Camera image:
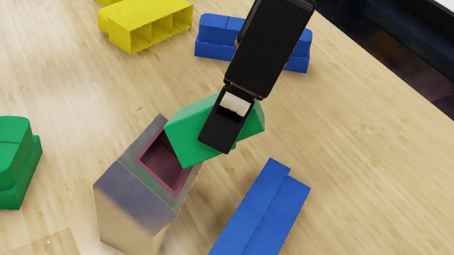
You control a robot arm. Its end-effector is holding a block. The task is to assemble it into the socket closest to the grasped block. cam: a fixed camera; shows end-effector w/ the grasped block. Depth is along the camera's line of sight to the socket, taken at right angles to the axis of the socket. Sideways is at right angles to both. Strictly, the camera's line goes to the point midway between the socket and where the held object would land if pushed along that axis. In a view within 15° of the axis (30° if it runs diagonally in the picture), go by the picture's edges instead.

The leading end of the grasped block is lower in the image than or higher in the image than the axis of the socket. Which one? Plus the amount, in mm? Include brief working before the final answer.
Leading end at (181, 136), socket at (170, 156)
Gap along the axis ≈ 16.2 mm
Pushed straight in, it lands at (166, 151)
Its miss has a component of 6.4 px up in the image
Scale that way ≈ 1.39 px/mm
Offset = 6.4 / 1.39 = 4.6 mm
Final answer: higher, 4.6 mm
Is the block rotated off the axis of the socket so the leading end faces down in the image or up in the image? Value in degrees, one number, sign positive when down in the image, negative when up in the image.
-22
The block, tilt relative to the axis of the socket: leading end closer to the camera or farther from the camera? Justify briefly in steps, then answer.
If it were straight, the block would be seen about 65° from end-on
It's seen about 76° from end-on
Its back end leans 76 - 65 = 11° farther from the camera, so its leading end points closer to the camera
Final answer: closer
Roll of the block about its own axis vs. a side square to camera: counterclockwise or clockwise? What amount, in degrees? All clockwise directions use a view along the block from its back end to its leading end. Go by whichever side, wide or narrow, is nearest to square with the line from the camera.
counterclockwise, 9 deg
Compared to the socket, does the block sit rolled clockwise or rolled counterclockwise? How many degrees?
clockwise, 3 deg
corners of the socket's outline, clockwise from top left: (165, 126), (196, 154), (175, 192), (139, 159)
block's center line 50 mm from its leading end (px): (245, 109)
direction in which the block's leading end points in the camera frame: [-0.91, 0.38, 0.16]
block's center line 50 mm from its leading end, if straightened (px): (228, 89)
